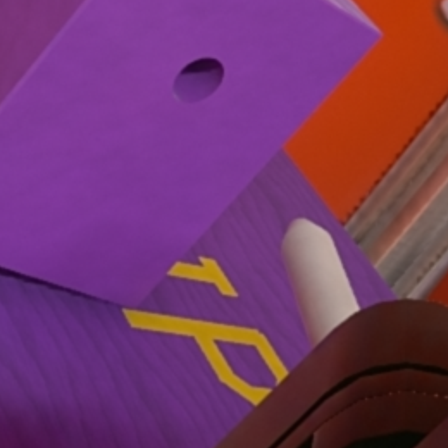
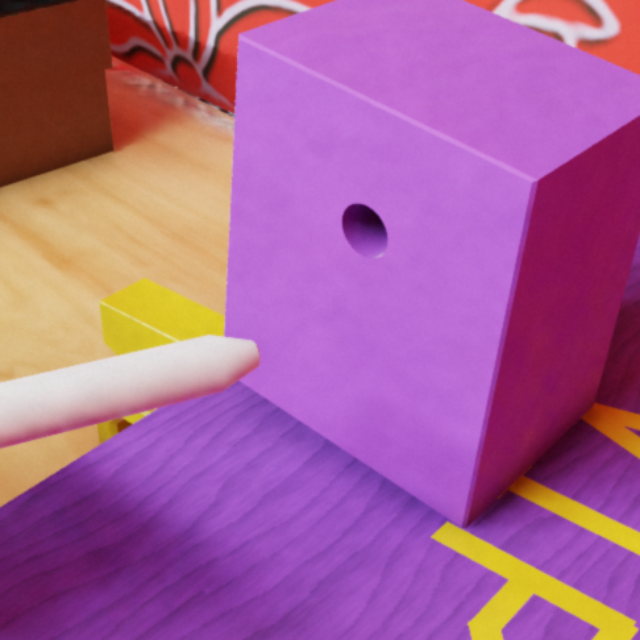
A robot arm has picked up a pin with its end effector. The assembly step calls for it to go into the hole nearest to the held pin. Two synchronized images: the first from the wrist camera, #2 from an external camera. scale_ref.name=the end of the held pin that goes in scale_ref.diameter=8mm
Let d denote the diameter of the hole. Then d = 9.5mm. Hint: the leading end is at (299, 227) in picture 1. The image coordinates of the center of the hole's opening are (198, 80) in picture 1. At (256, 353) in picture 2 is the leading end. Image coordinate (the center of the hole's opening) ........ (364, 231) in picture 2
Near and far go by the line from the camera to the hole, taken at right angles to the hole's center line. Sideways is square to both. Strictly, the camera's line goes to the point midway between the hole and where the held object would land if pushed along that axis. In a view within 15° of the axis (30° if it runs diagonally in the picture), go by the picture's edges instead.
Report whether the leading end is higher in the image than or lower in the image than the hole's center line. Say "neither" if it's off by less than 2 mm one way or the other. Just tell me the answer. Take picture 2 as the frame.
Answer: lower

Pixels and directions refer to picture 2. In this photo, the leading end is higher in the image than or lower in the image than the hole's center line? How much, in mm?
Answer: lower, 7.2 mm

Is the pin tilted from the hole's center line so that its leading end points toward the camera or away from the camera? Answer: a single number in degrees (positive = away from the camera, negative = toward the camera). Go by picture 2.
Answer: -17

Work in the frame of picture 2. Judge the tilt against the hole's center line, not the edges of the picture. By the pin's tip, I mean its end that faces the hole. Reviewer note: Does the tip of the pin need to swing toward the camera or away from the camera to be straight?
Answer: The tip needs to swing 17° away from the camera.

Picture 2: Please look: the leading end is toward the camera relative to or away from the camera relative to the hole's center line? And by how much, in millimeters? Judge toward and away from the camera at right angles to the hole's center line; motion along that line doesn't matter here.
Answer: toward, 1.8 mm

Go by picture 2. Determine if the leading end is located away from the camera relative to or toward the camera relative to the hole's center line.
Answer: toward

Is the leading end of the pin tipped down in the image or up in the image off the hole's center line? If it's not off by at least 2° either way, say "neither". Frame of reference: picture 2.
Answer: down

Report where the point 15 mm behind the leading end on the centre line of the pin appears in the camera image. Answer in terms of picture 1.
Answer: (318, 281)

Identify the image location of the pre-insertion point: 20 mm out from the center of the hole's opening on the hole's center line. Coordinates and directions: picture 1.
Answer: (254, 156)

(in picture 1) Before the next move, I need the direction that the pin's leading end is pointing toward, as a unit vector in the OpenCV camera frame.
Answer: [-0.05, -0.44, 0.89]

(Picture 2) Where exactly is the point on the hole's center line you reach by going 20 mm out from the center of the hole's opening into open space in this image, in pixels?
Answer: (276, 282)

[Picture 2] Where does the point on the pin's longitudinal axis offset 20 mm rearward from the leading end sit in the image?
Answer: (111, 388)

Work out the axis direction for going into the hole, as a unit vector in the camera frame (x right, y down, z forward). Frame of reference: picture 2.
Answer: [0.57, -0.36, 0.74]

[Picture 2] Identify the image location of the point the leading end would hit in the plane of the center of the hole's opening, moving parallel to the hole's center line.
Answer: (394, 266)

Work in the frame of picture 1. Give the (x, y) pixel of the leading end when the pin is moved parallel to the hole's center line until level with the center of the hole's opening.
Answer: (211, 107)
